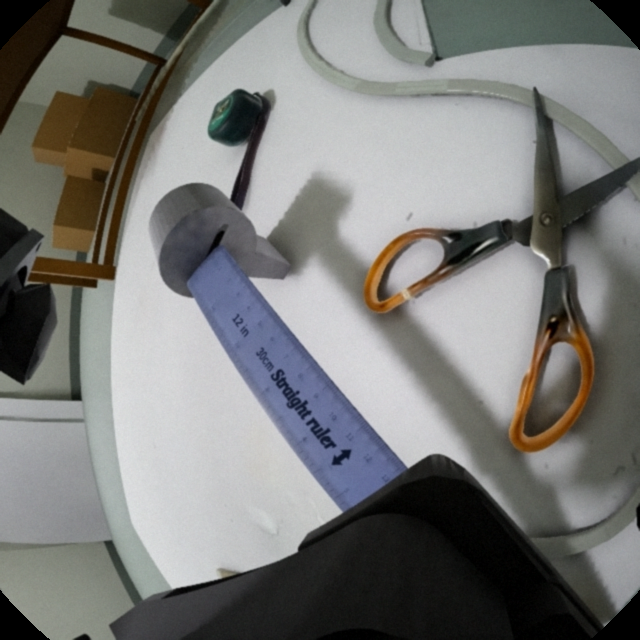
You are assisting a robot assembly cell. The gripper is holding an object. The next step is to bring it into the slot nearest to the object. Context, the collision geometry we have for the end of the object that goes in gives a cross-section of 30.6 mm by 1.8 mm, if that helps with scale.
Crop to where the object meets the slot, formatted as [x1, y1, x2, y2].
[80, 180, 340, 440]
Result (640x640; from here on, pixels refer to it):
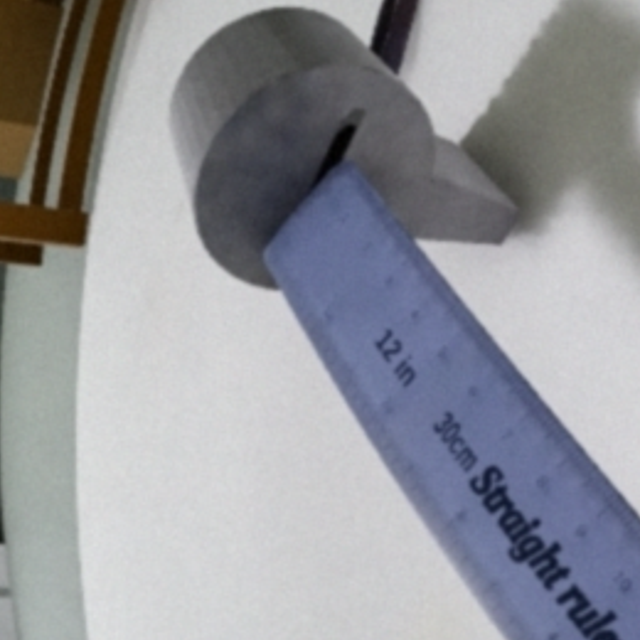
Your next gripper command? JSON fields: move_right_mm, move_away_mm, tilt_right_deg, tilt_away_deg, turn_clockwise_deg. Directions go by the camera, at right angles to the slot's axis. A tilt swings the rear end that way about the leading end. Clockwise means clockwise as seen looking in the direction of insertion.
{"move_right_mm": 5.6, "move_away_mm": -0.9, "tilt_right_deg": -2, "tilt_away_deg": -6, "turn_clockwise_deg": -19}
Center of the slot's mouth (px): (320, 187)
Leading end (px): (302, 205)
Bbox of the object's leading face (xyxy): [264, 156, 344, 253]
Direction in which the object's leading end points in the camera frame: [-0.61, -0.68, 0.42]
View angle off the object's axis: 42 degrees
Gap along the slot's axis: 0.1 cm
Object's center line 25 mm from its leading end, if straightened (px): (338, 269)
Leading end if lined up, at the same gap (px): (321, 189)
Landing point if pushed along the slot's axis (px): (300, 202)
